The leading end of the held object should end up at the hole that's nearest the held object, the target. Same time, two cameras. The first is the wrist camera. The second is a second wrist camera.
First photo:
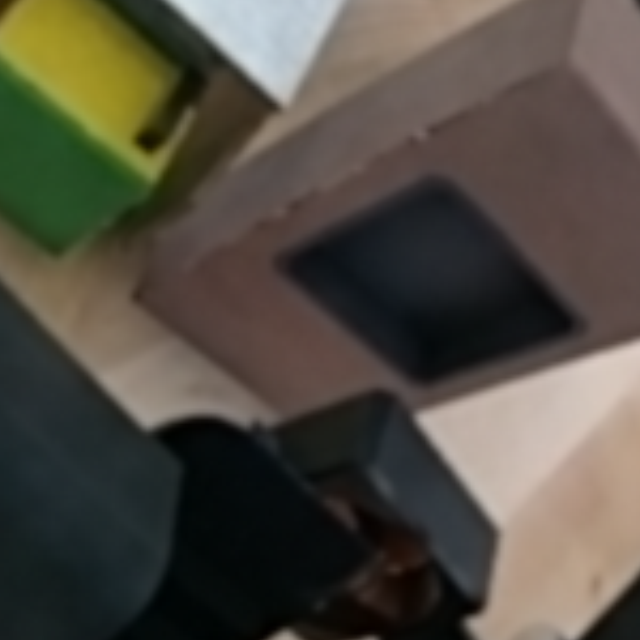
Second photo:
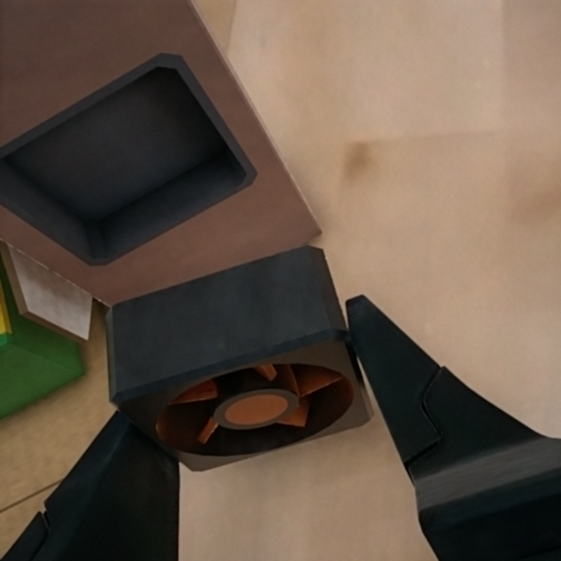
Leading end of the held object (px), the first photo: (358, 490)
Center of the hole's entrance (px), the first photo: (428, 294)
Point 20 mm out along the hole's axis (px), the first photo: (404, 373)
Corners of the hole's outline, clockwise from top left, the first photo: (277, 263), (440, 180), (582, 328), (418, 385)
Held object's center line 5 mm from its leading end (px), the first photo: (352, 509)
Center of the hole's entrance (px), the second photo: (128, 176)
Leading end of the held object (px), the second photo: (240, 326)
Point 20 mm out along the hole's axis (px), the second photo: (154, 248)
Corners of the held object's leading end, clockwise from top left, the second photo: (98, 304), (319, 235), (353, 343), (181, 394)
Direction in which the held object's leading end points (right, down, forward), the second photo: [-0.20, -0.79, 0.58]
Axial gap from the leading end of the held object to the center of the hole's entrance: 38.1 mm
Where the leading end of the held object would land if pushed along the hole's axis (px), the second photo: (184, 189)
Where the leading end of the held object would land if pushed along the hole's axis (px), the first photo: (405, 335)
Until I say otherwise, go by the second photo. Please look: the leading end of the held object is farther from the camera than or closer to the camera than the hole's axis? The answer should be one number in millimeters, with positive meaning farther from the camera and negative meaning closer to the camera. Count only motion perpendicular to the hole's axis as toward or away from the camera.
10.6
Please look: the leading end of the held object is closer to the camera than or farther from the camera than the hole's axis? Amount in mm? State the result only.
Farther, 10.6 mm
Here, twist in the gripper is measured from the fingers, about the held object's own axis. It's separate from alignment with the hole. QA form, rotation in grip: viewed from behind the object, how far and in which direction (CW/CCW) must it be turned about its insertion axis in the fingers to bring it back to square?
10° CCW
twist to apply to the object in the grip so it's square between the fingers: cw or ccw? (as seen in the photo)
ccw
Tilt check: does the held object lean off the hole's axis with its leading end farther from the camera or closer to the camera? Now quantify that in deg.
Farther, 7 deg
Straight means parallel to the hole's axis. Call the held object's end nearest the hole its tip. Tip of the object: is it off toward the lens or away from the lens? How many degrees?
Away from the lens, 7°
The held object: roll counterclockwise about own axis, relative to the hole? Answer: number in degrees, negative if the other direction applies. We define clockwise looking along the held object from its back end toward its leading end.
-7
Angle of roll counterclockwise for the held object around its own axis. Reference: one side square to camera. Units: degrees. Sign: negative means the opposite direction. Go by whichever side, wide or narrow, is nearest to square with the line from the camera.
11
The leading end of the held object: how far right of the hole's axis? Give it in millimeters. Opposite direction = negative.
10.6
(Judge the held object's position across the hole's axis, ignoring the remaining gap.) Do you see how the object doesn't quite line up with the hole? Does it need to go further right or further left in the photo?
It needs to go further left.
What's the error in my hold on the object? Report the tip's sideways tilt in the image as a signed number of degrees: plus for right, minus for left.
10°
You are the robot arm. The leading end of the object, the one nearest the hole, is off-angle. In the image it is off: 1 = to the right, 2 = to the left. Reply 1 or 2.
1
